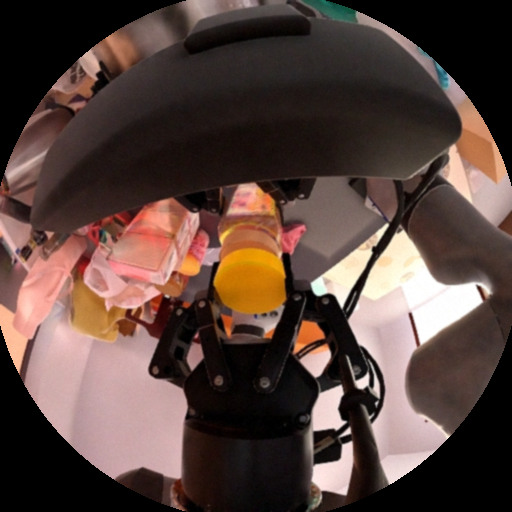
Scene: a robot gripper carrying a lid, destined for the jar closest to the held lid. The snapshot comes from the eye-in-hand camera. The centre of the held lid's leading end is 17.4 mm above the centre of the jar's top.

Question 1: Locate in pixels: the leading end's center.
(252, 278)
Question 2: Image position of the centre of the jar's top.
(248, 262)
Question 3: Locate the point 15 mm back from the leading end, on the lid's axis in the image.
(250, 291)
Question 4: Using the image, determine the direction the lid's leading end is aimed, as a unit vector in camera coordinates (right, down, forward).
[0.06, -0.57, 0.82]
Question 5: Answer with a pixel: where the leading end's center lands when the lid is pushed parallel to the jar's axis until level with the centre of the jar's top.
(254, 262)
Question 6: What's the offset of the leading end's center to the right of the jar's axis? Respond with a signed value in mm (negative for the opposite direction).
5
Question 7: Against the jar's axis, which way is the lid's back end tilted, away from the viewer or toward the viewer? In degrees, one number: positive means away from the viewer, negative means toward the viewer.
-13.2
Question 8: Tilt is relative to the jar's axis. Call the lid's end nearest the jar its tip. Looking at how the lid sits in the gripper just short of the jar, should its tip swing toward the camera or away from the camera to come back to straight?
Its tip should swing 13.2° toward the camera.
